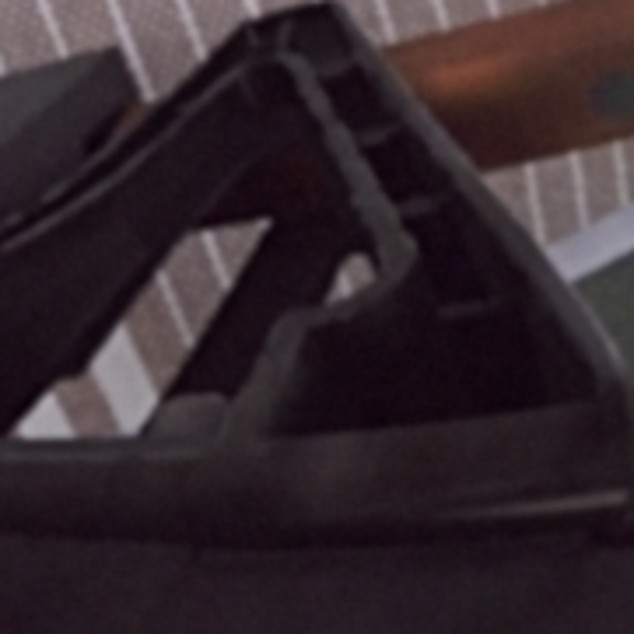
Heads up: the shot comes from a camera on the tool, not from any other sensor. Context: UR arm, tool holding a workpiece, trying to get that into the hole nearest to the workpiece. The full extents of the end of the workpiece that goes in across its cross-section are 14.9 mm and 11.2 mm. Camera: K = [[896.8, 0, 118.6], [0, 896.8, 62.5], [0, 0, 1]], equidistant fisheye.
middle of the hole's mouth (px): [126, 175]
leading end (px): [136, 173]
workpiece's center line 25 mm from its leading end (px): [318, 137]
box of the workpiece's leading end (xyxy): [94, 105, 173, 240]
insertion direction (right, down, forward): [-0.81, 0.20, 0.54]
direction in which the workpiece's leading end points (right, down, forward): [-0.81, 0.22, 0.54]
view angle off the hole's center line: 56°
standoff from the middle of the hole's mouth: 2.6 mm
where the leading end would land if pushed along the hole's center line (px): [119, 176]
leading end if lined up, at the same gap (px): [143, 172]
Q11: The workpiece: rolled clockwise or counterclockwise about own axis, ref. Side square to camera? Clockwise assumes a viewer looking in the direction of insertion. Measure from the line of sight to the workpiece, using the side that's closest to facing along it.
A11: counterclockwise
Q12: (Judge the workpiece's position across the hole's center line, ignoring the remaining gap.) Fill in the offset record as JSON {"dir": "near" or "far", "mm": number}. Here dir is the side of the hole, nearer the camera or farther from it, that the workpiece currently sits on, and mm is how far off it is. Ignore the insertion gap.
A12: {"dir": "near", "mm": 1.7}
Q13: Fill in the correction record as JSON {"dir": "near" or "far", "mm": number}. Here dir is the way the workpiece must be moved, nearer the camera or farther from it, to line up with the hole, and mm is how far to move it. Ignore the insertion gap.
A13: {"dir": "far", "mm": 1.7}
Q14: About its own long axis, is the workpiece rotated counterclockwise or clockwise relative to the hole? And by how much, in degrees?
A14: 12° counterclockwise
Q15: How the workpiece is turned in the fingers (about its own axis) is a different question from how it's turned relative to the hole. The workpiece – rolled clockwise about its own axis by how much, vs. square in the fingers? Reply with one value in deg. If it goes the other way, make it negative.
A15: 2
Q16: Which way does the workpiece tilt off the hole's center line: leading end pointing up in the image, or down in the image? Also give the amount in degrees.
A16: 1° down
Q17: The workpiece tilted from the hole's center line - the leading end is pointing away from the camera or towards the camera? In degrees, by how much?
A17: 0°
